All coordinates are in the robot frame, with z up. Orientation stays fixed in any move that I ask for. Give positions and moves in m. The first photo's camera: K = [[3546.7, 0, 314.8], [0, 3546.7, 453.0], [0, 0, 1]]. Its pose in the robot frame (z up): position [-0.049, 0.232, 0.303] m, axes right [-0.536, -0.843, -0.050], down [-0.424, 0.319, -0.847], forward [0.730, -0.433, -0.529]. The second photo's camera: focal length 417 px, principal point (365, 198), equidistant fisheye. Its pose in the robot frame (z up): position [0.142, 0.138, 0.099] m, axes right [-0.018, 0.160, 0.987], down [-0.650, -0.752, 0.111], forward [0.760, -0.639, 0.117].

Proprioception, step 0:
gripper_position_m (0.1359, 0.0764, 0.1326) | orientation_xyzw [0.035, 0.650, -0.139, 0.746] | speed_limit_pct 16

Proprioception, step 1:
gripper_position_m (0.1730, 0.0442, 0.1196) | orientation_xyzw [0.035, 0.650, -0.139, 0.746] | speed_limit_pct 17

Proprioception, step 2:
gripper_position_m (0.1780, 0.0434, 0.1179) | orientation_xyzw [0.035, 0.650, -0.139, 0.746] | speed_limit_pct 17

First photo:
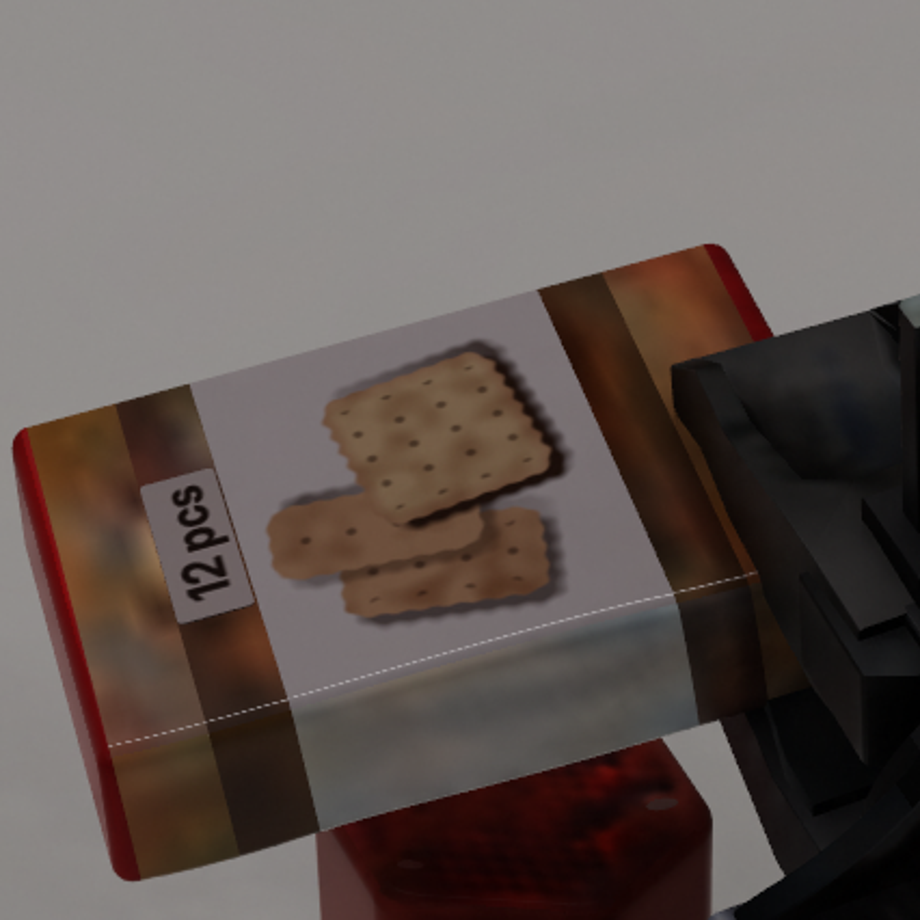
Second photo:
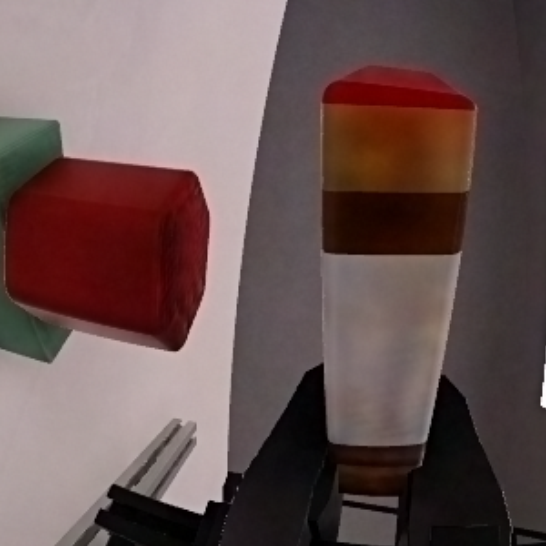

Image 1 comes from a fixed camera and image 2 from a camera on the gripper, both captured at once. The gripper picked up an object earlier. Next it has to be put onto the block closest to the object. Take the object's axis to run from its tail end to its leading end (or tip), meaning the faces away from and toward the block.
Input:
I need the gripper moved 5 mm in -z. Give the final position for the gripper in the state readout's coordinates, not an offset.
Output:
(0.1780, 0.0434, 0.1129)
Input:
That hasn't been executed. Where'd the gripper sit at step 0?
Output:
(0.1359, 0.0764, 0.1326)
